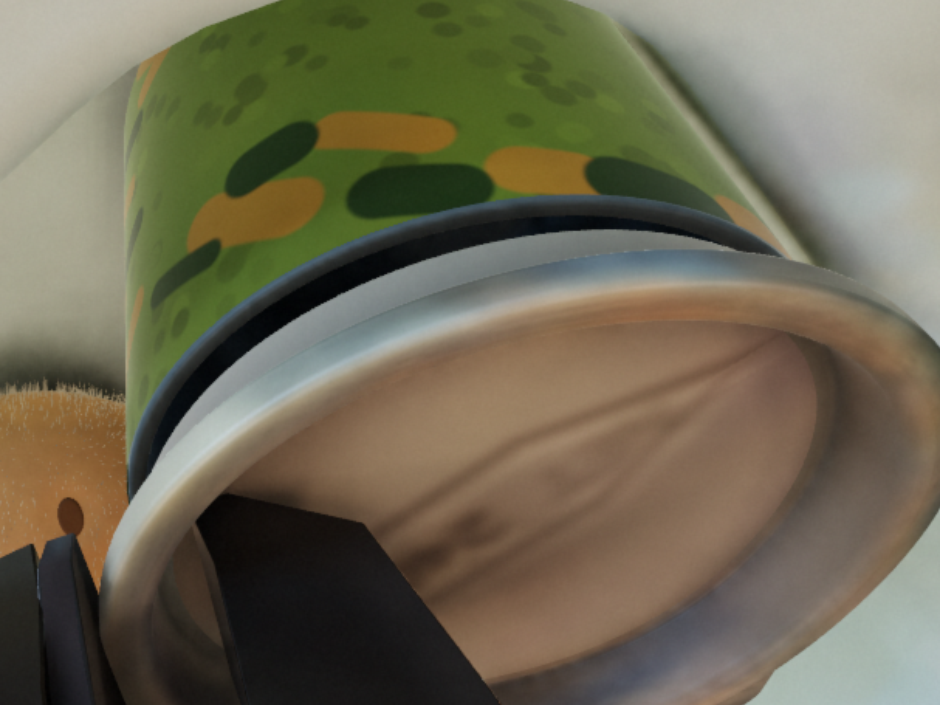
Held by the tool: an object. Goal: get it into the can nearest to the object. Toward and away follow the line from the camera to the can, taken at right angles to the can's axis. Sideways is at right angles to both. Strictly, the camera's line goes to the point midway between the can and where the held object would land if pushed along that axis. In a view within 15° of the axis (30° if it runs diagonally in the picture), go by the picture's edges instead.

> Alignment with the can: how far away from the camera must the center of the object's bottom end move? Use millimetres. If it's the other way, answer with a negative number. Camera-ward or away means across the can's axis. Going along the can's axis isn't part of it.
5

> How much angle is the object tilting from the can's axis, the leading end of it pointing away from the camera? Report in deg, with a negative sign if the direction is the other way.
1
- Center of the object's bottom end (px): [482, 513]
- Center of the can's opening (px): [470, 478]
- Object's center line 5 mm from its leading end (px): [503, 563]
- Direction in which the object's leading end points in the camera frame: [-0.14, -0.69, 0.71]
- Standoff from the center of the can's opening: 7 mm
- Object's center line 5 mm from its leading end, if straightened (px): [498, 565]
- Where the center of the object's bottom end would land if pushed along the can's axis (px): [462, 449]
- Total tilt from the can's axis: 4°
